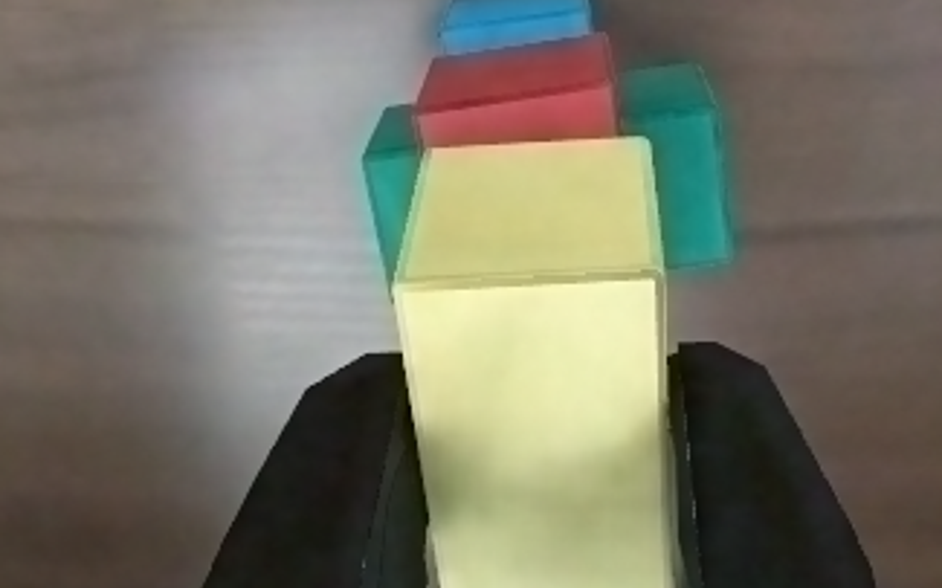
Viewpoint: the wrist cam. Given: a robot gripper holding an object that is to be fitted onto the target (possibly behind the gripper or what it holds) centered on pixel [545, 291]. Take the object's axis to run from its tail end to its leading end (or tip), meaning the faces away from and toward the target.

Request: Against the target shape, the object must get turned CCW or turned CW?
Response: CCW
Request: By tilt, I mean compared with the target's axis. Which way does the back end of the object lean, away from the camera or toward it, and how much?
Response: Away from the camera, 11 degrees.
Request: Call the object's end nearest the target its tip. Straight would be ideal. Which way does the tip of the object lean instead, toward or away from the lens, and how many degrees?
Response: Toward the lens, 11°
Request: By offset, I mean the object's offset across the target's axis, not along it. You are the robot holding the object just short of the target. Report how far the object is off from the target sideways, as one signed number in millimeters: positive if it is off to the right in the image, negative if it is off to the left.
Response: +0.7 mm
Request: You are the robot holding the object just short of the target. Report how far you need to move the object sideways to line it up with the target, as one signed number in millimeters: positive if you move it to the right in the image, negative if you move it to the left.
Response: -0.7 mm
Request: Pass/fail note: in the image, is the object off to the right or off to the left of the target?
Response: Off to the right
